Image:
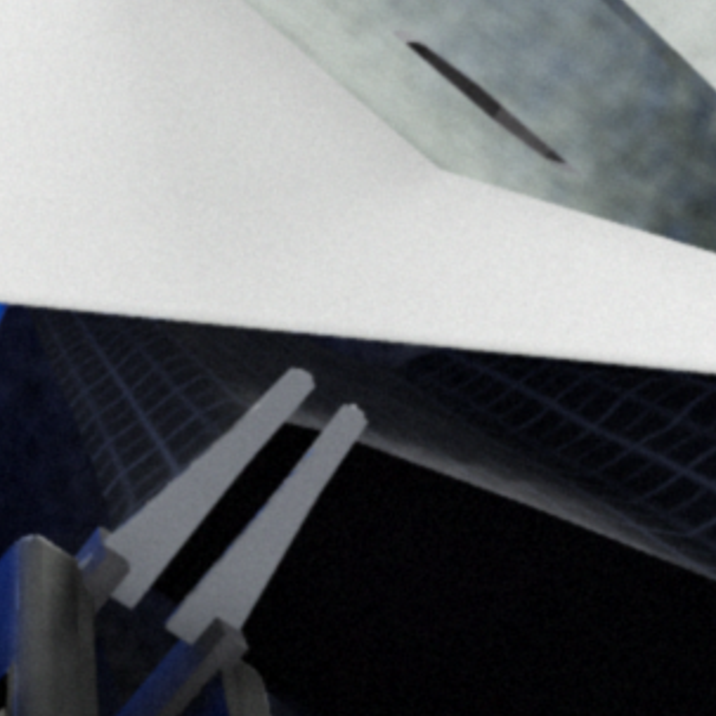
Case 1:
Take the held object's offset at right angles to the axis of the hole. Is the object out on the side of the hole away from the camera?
Yes
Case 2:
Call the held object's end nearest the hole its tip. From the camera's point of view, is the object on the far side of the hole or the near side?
The far side
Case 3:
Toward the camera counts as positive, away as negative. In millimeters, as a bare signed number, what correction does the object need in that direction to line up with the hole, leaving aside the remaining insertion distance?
2.4
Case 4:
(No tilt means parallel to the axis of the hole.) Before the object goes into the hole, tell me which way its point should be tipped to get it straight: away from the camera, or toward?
Away
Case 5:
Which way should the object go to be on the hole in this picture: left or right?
left
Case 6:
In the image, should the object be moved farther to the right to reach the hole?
No
